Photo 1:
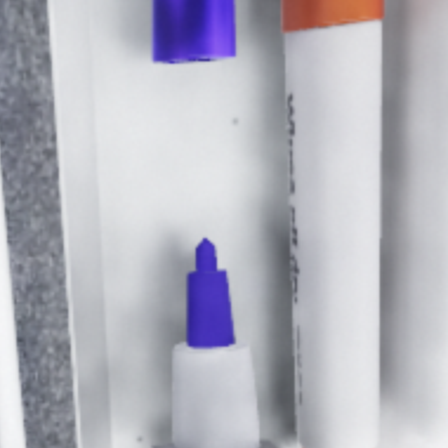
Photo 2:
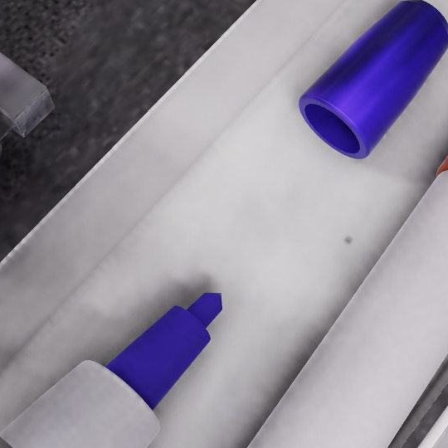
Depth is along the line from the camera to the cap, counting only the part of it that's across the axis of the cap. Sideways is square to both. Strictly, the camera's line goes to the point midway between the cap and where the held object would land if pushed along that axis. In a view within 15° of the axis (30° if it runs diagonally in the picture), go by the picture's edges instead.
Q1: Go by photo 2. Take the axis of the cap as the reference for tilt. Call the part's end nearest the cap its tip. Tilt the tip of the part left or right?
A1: Left

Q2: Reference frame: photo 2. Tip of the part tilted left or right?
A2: Right

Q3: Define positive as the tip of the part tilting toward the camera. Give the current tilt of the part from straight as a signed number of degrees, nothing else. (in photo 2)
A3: -8

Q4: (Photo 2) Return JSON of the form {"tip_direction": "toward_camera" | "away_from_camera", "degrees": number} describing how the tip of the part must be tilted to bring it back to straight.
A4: {"tip_direction": "toward_camera", "degrees": 8}

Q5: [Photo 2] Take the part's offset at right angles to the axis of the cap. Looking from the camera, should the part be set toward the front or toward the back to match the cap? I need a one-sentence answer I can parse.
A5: It should be set toward the front.

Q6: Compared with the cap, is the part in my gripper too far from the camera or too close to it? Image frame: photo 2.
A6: It's too far from the camera.

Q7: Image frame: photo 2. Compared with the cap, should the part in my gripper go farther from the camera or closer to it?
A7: It should go closer to the camera.

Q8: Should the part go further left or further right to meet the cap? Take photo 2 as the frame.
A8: left

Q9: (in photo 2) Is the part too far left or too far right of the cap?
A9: right

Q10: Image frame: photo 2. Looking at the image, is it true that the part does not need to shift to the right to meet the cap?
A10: Yes
